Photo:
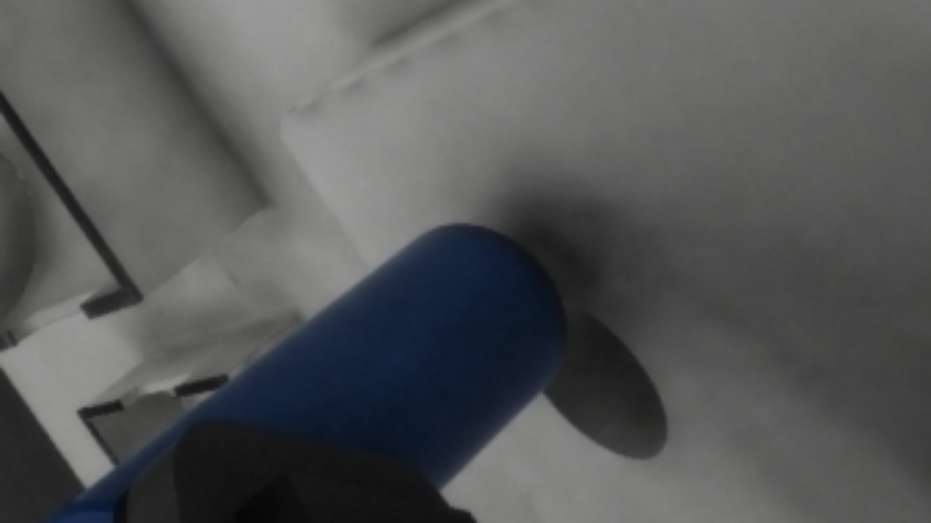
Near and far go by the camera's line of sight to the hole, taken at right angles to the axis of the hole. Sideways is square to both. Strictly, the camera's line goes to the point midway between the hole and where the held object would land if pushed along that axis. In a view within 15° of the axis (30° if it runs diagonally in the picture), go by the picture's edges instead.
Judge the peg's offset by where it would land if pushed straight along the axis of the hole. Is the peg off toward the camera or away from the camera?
toward the camera
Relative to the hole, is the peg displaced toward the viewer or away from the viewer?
Toward the viewer
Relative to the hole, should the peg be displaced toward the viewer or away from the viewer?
Away from the viewer
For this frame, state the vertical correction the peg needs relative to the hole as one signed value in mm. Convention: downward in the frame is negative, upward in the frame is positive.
-10 mm
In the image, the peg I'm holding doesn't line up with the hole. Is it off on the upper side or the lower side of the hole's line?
upper
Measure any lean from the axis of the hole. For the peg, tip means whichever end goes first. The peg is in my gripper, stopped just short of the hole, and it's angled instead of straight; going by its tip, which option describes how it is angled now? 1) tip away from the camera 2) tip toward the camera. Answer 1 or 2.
1
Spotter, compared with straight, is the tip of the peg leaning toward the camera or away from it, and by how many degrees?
Away from the camera, 27°
